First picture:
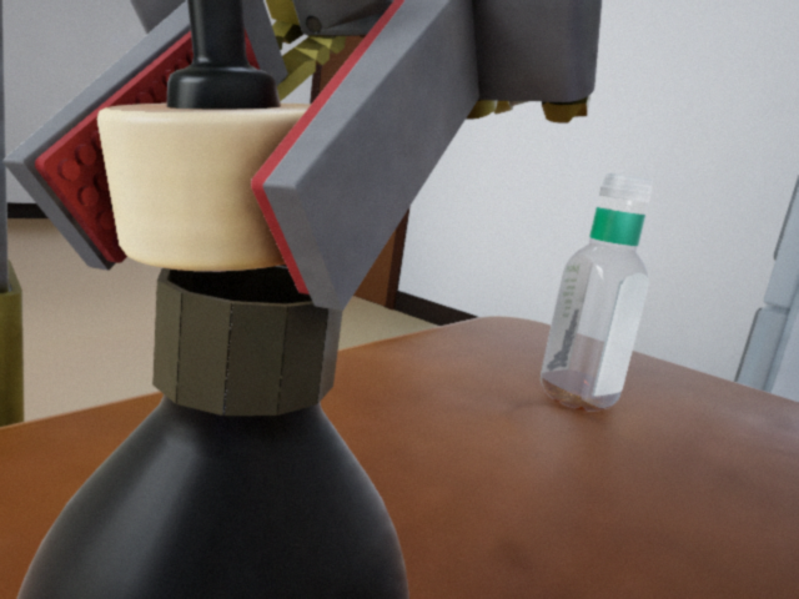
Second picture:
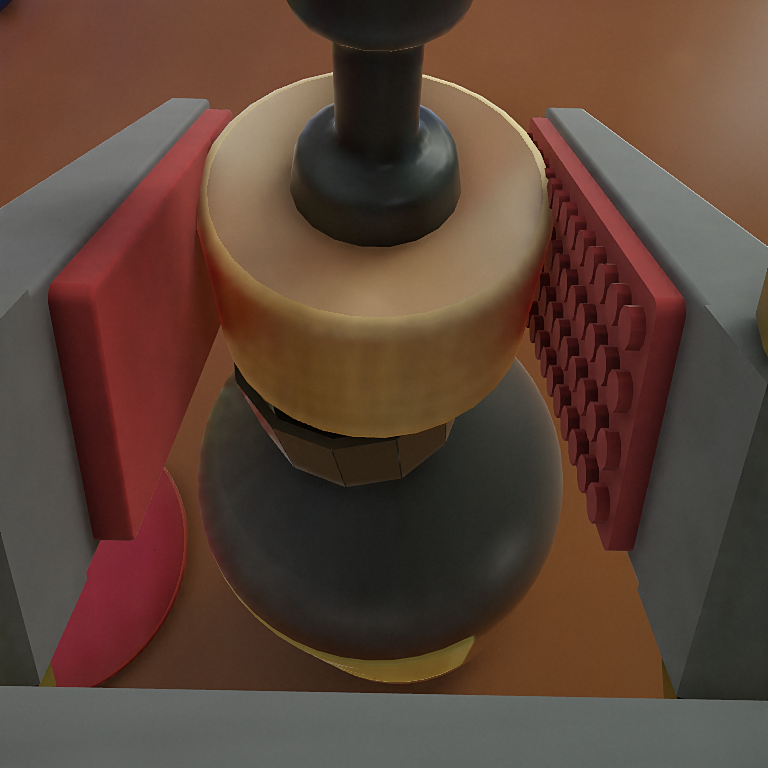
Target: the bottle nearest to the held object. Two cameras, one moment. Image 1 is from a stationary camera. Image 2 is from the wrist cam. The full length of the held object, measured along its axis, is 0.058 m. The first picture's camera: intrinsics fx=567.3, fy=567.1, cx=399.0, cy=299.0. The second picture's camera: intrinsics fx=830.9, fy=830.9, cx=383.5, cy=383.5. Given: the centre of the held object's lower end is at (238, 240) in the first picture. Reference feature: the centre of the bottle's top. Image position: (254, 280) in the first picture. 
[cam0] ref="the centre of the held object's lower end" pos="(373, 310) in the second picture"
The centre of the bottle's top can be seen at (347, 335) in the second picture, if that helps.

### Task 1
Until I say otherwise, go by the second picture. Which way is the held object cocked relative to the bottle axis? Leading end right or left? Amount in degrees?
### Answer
left, 6°
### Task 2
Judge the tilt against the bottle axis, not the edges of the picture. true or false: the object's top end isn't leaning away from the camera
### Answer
false
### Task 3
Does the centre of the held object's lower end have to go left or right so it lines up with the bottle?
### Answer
left
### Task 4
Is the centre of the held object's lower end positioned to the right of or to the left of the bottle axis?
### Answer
right
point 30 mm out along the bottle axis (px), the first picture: (269, 102)
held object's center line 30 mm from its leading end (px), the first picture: (220, 53)
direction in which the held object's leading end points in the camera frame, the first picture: [-0.01, 0.93, 0.36]
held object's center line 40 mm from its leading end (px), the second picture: (378, 27)
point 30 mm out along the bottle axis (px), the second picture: (318, 206)
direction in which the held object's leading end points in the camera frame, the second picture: [-0.02, 0.52, 0.85]
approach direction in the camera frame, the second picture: [0.06, 0.37, 0.93]
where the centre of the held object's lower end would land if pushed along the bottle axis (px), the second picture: (376, 332)
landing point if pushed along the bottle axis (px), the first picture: (235, 276)
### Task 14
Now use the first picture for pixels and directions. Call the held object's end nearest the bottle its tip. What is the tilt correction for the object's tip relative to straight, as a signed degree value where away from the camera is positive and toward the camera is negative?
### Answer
-6°
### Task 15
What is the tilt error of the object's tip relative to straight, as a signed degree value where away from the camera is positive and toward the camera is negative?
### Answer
+6°
